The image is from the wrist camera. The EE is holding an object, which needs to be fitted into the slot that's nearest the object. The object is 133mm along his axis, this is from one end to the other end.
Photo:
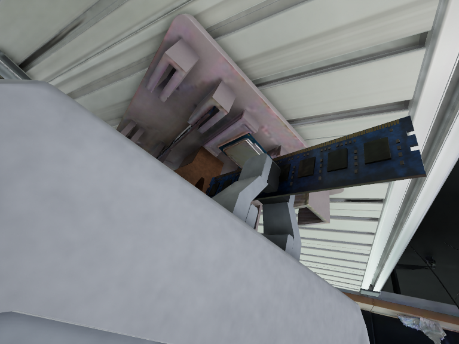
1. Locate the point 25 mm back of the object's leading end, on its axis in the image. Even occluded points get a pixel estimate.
[225, 187]
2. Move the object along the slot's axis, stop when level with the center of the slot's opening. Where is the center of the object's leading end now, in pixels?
[194, 196]
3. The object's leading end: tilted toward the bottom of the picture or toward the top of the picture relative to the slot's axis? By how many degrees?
5° up
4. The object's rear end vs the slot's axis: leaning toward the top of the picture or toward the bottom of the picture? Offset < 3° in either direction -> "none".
down
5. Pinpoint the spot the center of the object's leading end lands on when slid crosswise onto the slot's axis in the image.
[208, 187]
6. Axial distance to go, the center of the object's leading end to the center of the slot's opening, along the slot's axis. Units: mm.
19.5 mm
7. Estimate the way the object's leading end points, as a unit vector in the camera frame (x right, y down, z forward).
[-0.66, 0.21, 0.72]
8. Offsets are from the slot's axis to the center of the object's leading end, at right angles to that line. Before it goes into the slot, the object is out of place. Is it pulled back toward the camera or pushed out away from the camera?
Pulled back
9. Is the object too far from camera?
No
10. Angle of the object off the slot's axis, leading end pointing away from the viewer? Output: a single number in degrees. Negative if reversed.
2
